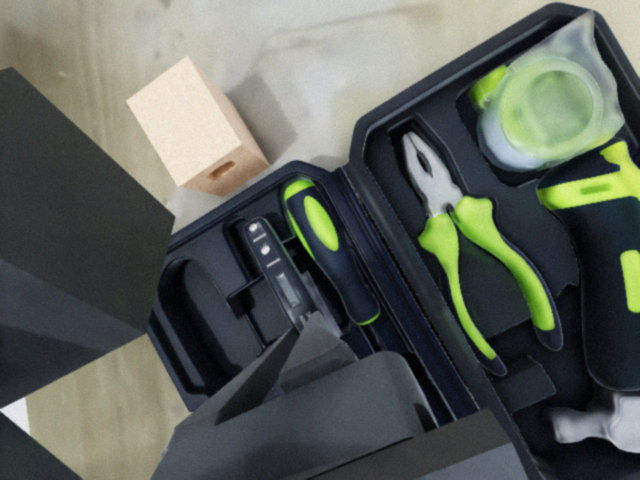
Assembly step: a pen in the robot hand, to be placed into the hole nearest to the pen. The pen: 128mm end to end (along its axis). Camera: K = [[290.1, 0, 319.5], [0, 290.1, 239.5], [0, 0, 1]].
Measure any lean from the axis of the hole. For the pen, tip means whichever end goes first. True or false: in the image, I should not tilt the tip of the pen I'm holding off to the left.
False

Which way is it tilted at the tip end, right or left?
right

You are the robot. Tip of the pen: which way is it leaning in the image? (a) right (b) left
a

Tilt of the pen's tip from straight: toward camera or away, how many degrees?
Away, 8°

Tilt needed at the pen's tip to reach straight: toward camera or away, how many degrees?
Toward, 8°

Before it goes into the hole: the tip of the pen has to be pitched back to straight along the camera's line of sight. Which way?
Toward the lens

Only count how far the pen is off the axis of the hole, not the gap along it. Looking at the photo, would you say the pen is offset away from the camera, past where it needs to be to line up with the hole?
Yes

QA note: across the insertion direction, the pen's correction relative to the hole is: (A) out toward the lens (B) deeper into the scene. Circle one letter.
A
